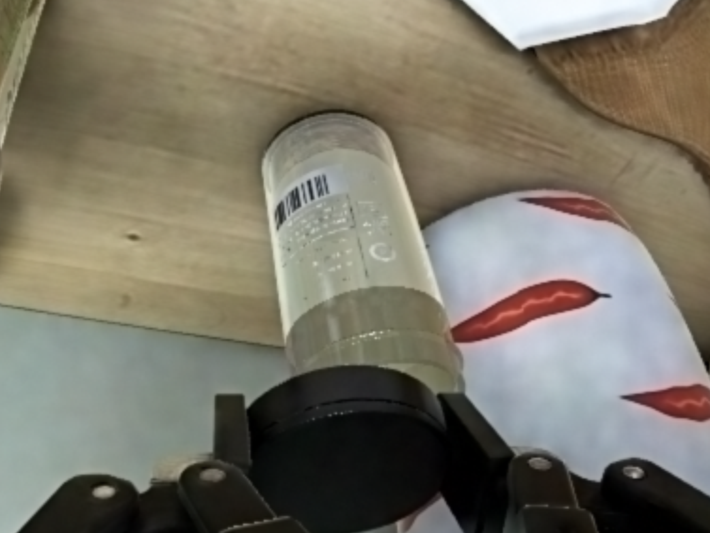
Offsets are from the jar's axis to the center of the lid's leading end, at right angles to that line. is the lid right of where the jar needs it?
no
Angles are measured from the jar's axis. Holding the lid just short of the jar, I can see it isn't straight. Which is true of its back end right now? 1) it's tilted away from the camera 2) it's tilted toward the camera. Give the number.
2
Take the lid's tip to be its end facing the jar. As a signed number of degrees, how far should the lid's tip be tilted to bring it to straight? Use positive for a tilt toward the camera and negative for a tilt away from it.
+12°
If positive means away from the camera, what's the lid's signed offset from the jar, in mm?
-11 mm
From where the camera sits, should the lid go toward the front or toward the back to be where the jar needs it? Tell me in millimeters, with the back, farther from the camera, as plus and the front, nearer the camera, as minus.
+11 mm
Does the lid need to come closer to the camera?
No.
